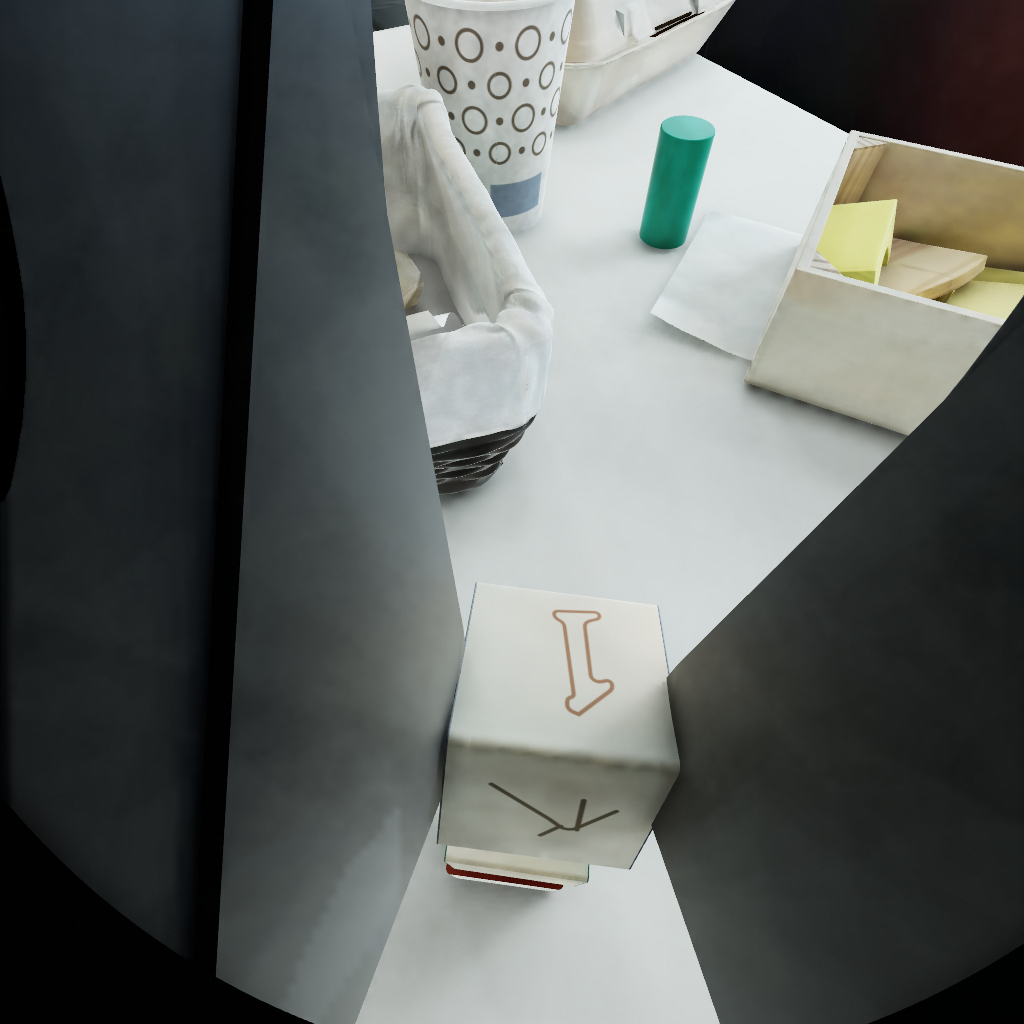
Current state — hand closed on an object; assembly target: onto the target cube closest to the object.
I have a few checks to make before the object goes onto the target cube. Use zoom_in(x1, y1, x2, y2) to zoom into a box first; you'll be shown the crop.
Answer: zoom_in(340, 570, 780, 1010)
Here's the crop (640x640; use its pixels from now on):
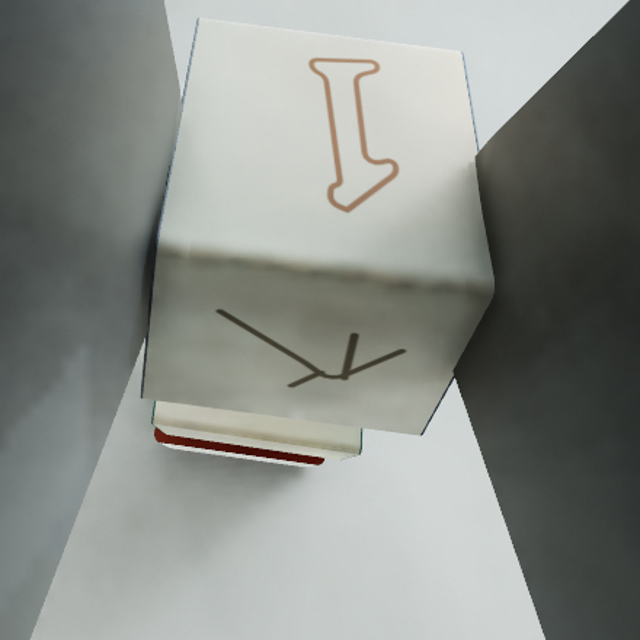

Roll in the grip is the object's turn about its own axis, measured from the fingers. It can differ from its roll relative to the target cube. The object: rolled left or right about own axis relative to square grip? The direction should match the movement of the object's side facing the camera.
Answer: right
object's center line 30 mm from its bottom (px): (320, 132)
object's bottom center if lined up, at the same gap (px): (273, 288)
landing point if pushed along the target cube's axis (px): (277, 327)
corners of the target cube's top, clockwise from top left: (183, 211), (372, 236), (363, 455), (148, 424)
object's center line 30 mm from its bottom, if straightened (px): (300, 231)

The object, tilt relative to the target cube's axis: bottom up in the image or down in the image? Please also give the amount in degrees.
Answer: down, 19 deg

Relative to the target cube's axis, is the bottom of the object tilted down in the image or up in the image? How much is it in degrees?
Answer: down, 19 deg
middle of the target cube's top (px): (267, 325)

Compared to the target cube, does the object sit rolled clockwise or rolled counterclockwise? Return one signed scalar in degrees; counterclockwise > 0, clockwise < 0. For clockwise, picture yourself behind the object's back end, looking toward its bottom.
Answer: 1

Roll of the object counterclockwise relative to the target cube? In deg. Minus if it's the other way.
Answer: 1

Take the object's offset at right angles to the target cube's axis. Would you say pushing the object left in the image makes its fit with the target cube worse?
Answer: No

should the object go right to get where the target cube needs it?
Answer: no

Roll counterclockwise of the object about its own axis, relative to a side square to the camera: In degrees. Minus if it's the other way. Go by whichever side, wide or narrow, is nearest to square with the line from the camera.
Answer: 9
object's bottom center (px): (286, 291)
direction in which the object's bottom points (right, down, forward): [-0.09, 0.80, 0.60]
